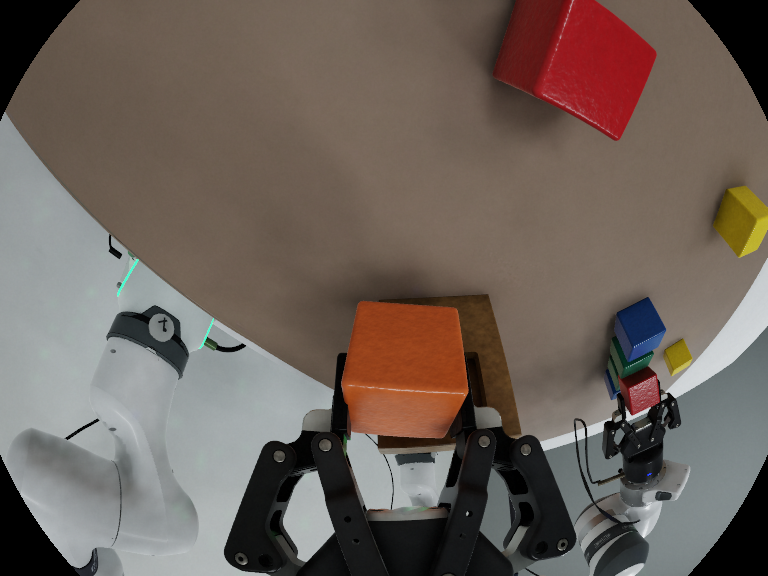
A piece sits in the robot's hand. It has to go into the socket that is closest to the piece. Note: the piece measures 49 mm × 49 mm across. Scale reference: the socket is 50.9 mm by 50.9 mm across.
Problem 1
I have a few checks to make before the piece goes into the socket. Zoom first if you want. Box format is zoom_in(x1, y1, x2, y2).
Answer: zoom_in(210, 236, 550, 576)
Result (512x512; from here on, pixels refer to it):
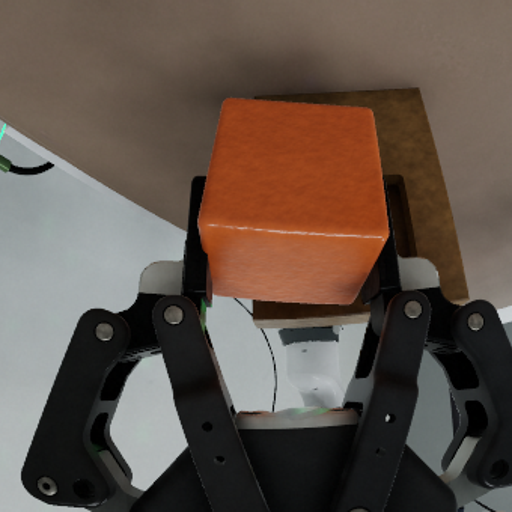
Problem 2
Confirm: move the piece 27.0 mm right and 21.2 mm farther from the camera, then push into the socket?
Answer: No. Tilt the piece's rear end 3 degrees left and 10 degrees closer to the camera, pivoting on its leading end. Twist it 5 degrees counterclockwise, as seen from its rear end. Then make that move, and slide it straight in.
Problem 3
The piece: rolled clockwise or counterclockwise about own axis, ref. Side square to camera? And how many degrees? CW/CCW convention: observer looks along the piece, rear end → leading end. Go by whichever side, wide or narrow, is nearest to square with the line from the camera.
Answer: 4 degrees counterclockwise
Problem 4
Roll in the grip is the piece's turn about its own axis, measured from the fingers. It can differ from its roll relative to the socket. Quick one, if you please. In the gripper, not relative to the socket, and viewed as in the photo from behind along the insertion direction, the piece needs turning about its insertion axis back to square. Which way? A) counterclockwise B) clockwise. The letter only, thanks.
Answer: A
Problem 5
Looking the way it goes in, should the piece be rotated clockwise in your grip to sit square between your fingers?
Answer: No
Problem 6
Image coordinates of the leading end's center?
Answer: (285, 242)
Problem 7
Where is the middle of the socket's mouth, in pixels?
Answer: (356, 227)
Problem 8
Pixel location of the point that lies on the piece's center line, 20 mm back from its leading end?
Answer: (289, 213)
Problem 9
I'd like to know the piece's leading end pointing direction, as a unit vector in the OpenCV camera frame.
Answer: [-0.03, 0.77, 0.63]
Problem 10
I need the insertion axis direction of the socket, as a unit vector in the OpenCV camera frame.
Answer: [0.07, 0.66, 0.74]
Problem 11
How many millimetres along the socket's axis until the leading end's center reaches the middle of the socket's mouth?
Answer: 27.1 mm
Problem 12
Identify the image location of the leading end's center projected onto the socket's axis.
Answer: (364, 201)
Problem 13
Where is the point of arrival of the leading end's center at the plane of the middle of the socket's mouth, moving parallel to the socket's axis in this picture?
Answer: (286, 264)
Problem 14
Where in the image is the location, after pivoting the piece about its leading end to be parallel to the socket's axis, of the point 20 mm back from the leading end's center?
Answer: (284, 222)
